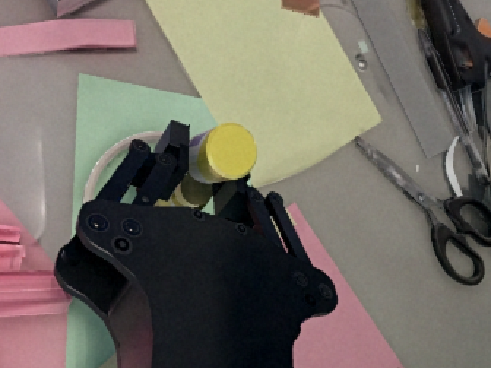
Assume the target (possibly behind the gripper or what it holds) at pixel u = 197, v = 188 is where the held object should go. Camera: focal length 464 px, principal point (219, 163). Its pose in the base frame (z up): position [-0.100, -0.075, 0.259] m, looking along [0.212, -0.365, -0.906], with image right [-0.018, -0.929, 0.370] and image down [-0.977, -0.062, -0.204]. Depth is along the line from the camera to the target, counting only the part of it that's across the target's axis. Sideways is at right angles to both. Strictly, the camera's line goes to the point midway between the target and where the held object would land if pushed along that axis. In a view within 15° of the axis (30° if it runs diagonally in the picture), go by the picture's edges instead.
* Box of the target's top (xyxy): [180, 170, 213, 205]

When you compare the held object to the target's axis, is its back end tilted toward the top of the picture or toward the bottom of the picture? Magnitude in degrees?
Down, 6°

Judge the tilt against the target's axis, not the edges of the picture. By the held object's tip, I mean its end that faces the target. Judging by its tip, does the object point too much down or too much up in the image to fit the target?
up

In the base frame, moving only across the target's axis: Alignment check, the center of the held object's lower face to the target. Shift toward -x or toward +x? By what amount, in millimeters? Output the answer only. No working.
-x, 7.8 mm

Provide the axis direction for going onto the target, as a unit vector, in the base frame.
[0.00, 0.00, -1.00]
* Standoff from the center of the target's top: 27.8 mm

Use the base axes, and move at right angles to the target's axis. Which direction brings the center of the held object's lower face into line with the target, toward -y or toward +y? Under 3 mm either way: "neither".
-y
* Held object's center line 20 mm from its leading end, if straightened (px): (226, 146)
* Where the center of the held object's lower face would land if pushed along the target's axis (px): (186, 170)
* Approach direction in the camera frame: [-0.37, 0.20, 0.91]
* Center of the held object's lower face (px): (207, 158)

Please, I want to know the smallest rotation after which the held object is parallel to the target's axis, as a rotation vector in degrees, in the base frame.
[-3, 5, 0]
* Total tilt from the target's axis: 6°
